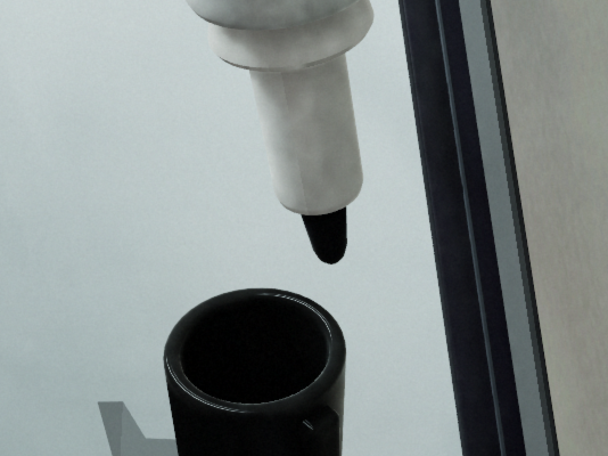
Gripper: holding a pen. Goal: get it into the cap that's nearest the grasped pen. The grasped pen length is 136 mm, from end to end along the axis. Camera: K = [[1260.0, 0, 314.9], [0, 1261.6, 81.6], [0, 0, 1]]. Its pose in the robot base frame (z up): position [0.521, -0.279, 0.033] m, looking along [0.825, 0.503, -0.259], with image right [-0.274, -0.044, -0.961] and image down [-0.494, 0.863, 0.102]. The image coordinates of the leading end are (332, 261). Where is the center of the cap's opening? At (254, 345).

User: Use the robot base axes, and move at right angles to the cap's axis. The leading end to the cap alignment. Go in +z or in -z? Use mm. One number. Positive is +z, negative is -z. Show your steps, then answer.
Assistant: Move right ≈ -6.5 mm, along [-0.24, -0.06, -0.97]
Move away from the camera ≈ -9.9 mm, along [0.97, -0.01, -0.24]
z: -6.5 × -0.97 + -9.9 × -0.24 = 8.7 mm
Answer: 8.7

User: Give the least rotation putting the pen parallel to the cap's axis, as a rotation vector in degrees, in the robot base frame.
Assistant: [7, 0, -3]

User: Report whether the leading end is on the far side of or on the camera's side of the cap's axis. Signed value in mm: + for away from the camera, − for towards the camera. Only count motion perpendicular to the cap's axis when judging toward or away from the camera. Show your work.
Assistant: Leading end at (332, 261), cap at (254, 345)
Gap along the axis ≈ 0.1 mm
Pushed straight in, it lands at (332, 262)
Its miss has a component of 81.1 px away from the camera
Scale that way ≈ 8.16 px/mm
Offset = 81.1 / 8.16 = 9.9 mm
Answer: 9.9

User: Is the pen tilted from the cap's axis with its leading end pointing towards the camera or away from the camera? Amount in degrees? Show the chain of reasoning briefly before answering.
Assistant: If it were straight, the pen would be seen about 51° from end-on
It's seen about 52° from end-on
Its back end leans 52 - 51 = 1° away from the camera, so its leading end points towards the camera
Answer: Towards, 1°

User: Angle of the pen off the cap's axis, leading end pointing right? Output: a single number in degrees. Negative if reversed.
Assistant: 8

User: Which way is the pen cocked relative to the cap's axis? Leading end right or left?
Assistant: Right

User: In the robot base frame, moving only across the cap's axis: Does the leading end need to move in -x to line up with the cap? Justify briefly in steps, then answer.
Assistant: Move right ≈ -6.5 mm, along [-0.24, -0.06, -0.97]
Move away from the camera ≈ -9.9 mm, along [0.97, -0.01, -0.24]
x: -6.5 × -0.24 + -9.9 × 0.97 = -8.0 mm
Answer: Yes

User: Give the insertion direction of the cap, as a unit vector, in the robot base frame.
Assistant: [0.00, 1.00, -0.06]

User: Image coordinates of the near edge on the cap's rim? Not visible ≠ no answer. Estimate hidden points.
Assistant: (253, 400)

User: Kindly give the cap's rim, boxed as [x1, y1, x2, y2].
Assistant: [179, 296, 329, 400]

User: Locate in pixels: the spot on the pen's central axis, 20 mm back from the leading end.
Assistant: (296, 58)

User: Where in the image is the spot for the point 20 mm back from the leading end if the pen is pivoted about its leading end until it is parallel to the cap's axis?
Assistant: (331, 57)
